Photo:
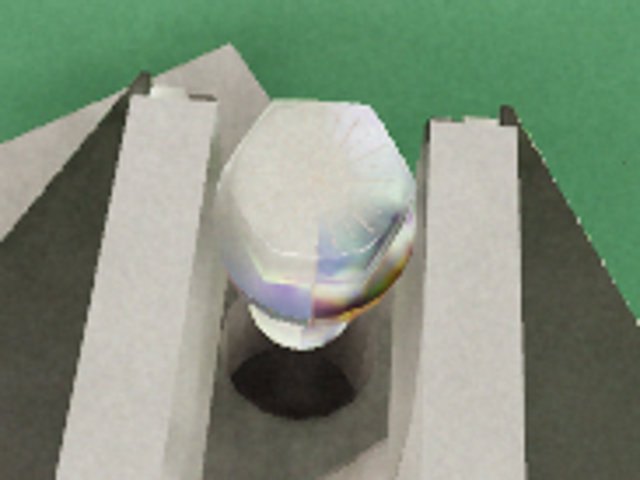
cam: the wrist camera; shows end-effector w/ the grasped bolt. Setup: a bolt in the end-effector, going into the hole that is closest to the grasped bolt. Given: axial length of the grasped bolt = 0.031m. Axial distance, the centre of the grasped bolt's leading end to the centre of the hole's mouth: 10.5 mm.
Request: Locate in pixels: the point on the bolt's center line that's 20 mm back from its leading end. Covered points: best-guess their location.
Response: (311, 228)
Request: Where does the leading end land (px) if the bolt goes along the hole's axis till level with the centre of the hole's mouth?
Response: (295, 345)
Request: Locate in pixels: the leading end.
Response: (301, 298)
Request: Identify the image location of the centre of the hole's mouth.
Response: (299, 343)
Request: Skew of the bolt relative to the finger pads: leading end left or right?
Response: Left
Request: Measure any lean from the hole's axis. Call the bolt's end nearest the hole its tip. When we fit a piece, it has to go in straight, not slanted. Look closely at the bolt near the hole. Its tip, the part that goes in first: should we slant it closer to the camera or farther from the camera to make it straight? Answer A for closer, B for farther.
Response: A
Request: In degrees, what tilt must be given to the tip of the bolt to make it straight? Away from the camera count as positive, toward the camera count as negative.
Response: -10°
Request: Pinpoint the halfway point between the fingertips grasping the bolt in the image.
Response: (315, 223)
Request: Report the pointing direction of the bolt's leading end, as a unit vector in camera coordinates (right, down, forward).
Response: [-0.02, 0.40, 0.92]
